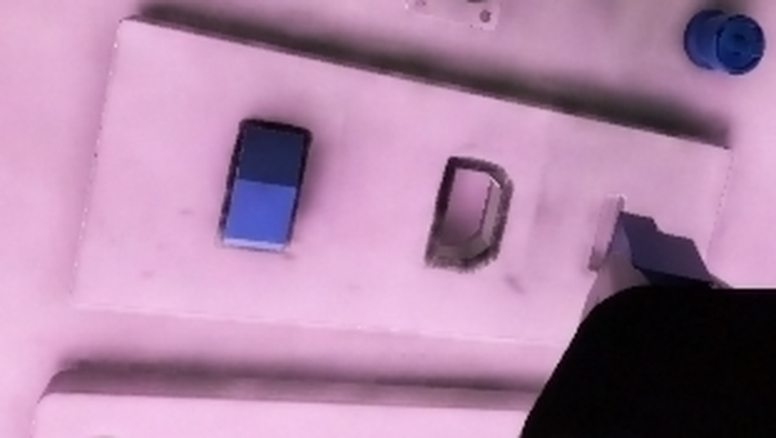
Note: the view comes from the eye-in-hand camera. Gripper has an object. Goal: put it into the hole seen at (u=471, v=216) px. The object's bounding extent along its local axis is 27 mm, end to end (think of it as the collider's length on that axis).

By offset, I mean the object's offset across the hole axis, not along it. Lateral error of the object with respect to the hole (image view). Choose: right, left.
Right

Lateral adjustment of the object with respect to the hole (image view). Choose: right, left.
Left

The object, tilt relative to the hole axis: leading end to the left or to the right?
right

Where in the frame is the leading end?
[631, 262]

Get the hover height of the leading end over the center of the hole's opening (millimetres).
35.4 mm

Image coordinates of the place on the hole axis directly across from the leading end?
[513, 277]
